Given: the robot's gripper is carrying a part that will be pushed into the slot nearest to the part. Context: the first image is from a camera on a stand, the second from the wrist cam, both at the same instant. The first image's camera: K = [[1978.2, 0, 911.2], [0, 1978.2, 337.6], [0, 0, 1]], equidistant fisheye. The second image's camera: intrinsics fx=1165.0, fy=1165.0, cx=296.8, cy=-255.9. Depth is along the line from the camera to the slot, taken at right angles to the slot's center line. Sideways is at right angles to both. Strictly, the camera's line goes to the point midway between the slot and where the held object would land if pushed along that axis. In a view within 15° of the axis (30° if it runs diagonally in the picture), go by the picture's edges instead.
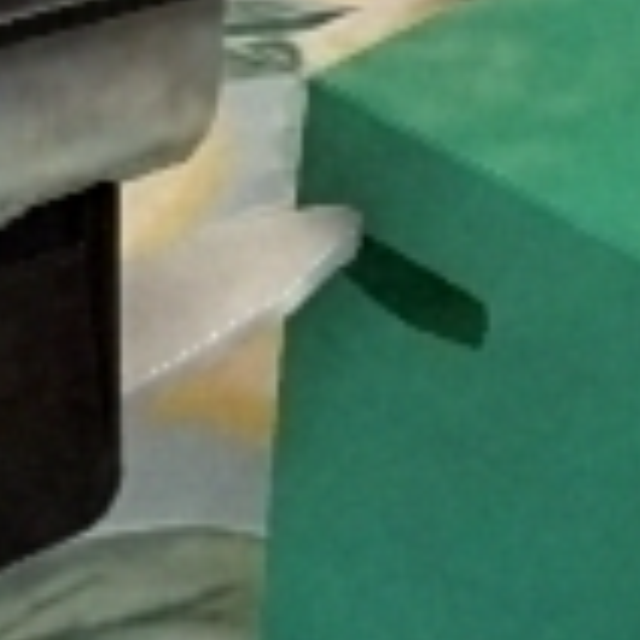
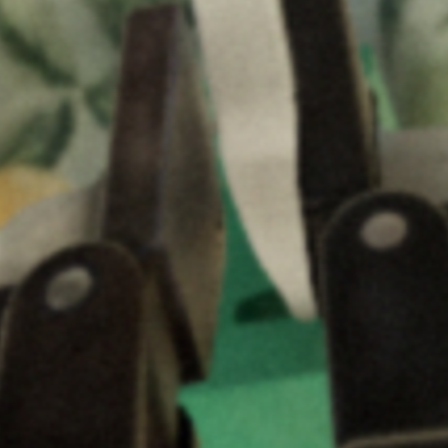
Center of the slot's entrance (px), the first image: [408, 291]
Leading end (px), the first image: [351, 223]
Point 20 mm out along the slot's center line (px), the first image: [220, 412]
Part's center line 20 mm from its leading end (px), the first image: [133, 333]
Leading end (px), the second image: [308, 313]
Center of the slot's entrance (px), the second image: [283, 301]
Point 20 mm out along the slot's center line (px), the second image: [238, 193]
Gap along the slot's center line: 1.7 mm
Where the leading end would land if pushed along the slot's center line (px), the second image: [312, 322]
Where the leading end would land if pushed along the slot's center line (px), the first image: [366, 215]
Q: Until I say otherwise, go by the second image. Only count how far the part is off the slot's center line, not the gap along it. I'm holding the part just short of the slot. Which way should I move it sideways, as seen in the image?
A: Left.
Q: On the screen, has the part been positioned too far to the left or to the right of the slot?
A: It has been positioned too far to the right.
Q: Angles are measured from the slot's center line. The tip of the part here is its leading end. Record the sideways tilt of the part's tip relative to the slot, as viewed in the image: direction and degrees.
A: Left, 7°
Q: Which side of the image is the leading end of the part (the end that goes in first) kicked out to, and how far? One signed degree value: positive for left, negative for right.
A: 7°
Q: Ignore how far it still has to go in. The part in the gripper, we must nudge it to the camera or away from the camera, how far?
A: Away from the camera, 5.7 mm.
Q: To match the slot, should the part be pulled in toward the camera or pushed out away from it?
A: Pushed out
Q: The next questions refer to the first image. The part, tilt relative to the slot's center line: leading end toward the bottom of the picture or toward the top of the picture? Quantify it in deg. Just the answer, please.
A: Down, 3 degrees
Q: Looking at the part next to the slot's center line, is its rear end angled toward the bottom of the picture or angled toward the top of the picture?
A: Up
